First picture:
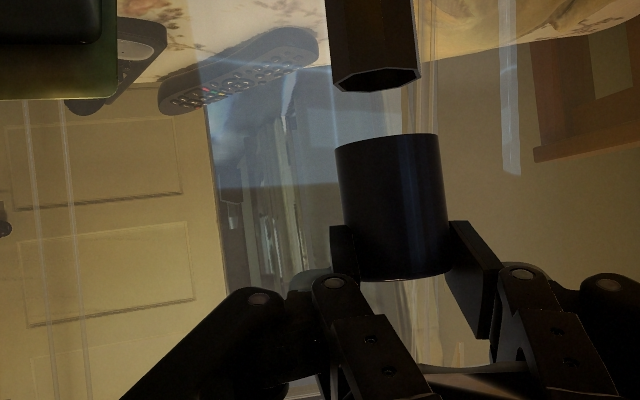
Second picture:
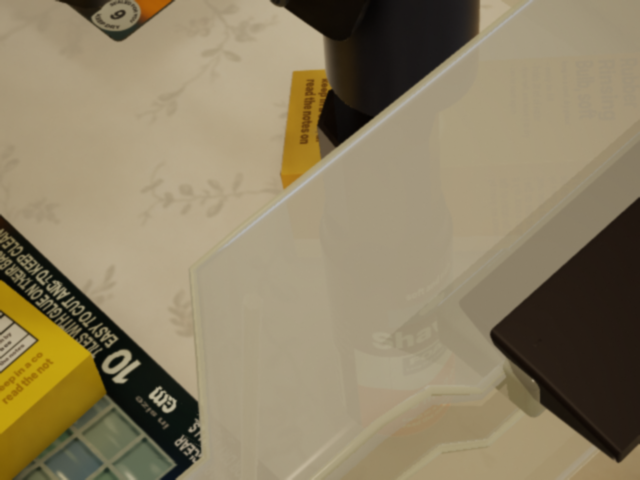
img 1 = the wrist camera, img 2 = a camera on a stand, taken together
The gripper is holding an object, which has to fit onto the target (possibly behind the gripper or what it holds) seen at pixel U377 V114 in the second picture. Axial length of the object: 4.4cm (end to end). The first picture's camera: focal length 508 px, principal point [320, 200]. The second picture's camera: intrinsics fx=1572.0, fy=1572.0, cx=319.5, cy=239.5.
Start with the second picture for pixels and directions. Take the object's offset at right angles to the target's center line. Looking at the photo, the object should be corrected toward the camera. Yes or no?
No
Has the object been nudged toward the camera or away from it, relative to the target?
Toward it
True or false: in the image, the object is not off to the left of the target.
True
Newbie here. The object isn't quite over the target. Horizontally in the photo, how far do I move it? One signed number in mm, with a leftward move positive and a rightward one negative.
+6.3 mm
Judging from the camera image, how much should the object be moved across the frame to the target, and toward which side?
6.3 mm toward the left
